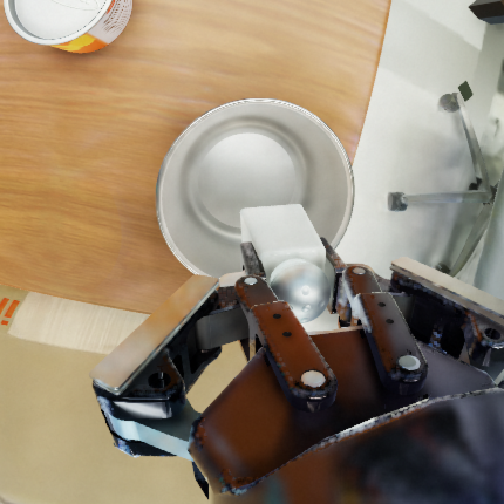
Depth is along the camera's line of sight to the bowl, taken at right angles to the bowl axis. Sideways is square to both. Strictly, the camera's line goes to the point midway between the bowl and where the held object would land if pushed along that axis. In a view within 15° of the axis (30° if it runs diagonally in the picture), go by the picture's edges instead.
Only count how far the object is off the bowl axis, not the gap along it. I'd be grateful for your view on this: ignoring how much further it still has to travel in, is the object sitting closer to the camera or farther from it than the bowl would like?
farther
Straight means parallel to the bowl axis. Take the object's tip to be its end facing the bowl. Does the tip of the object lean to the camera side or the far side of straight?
It leans to the far side, by 2.4°.
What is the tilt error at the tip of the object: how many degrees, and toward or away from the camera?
2.4° away from the camera
